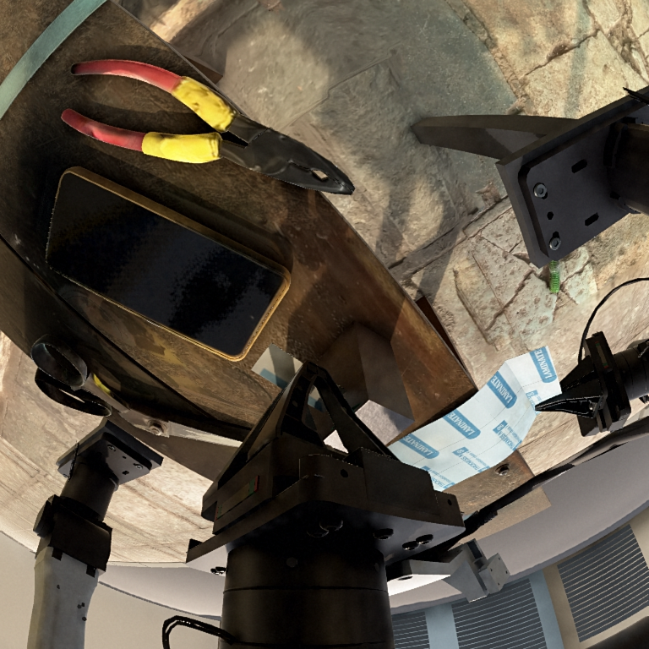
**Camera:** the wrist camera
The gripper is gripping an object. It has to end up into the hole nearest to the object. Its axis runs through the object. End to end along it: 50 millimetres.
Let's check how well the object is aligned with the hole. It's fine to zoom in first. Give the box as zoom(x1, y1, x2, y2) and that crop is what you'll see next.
zoom(220, 300, 370, 450)
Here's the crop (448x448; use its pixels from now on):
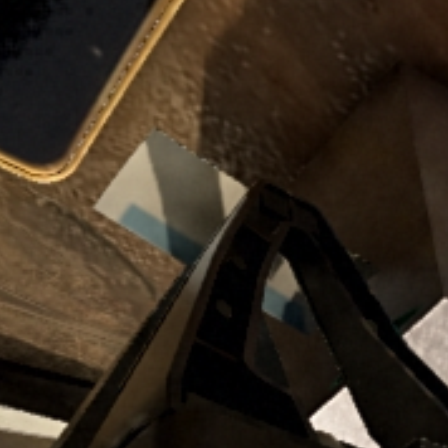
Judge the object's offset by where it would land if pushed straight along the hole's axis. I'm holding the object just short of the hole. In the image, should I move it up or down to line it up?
down
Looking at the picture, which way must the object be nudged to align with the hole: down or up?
Down
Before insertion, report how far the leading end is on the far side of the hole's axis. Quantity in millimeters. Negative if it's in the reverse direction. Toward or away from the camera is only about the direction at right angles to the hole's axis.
15
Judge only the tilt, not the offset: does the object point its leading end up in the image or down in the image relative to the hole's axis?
down
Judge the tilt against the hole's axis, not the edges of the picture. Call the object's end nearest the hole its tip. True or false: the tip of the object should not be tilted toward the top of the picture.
False
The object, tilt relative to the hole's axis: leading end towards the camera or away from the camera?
towards
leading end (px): (344, 302)
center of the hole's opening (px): (374, 343)
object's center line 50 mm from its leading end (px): (123, 166)
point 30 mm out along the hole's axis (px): (231, 279)
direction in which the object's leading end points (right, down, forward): [0.80, 0.55, 0.24]
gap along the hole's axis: 1 mm
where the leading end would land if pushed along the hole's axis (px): (348, 304)
